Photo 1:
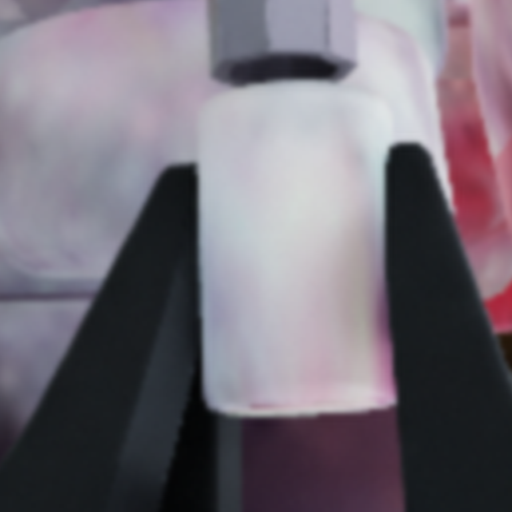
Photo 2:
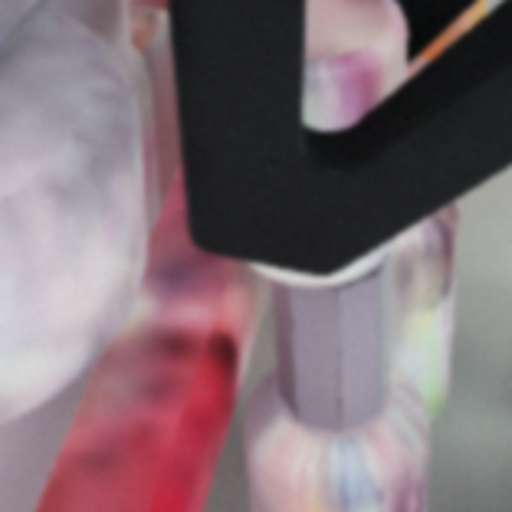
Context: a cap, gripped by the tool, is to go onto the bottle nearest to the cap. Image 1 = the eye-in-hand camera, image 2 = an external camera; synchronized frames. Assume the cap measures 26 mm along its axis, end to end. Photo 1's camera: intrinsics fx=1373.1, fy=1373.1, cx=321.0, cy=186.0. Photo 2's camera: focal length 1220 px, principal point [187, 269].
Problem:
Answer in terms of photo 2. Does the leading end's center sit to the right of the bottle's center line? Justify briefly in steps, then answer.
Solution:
Leading end at [312, 234], bottle at [329, 248]
Gap along the axis ≈ 2.6 mm
Pushed straight on, it lands at [313, 252]
Its miss has a component of 16.2 px left
Scale that way ≈ 9.65 px/mm
Offset = 16.2 / 9.65 = 1.7 mm
So: no
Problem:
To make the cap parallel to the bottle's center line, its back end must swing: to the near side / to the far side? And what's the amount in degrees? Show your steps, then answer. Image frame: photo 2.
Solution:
If it were straight, the cap would be seen about 47° from end-on
It's seen about 48° from end-on
Its back end leans 48 - 47 = 1° to the far side, so its leading end points to the near side
So: 1° to the near side
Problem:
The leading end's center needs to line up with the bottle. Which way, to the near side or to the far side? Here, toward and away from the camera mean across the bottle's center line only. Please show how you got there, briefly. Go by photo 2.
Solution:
Photo 2: leading end at [312, 234], bottle at [329, 248]
Photo 1: leading end at [293, 105], bottle at [283, 71]
Let g be the gap along the axis, d the offset away from photo 2's camera, and s the offset to the right in photo 2
s ≈ -1.7 mm
In photo 2 it looks 1.5 mm out along the axis: 0.73 g + 0.68 d + 0.01 s = 1.5
In photo 1 it looks 0.7 mm across the axis (right is positive): -1.0 d - 0.07 s = 0.7
Solving: g = 2.6 mm, d = -0.6 mm
So: far side
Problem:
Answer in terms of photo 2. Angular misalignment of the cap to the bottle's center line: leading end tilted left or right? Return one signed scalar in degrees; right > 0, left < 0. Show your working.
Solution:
Leading end at [312, 234]
20 mm back along its center line: [312, 72]
If it were straight, that would be at [305, 73]
The difference has a component of 6.3 px right
At about 11.0 px/mm, that's 6.3 / 11.0 = 0.6 mm
Its back end leans asin(0.6 / 20) = 2° that way, so its leading end points left
So: -2
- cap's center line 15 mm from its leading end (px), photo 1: [300, 276]
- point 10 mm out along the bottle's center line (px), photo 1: [289, 185]
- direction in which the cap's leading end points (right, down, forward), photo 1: [-0.04, -0.97, 0.22]
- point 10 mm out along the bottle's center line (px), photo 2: [327, 174]
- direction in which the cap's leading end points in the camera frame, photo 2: [0.07, 0.72, 0.69]
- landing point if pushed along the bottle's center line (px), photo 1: [292, 76]
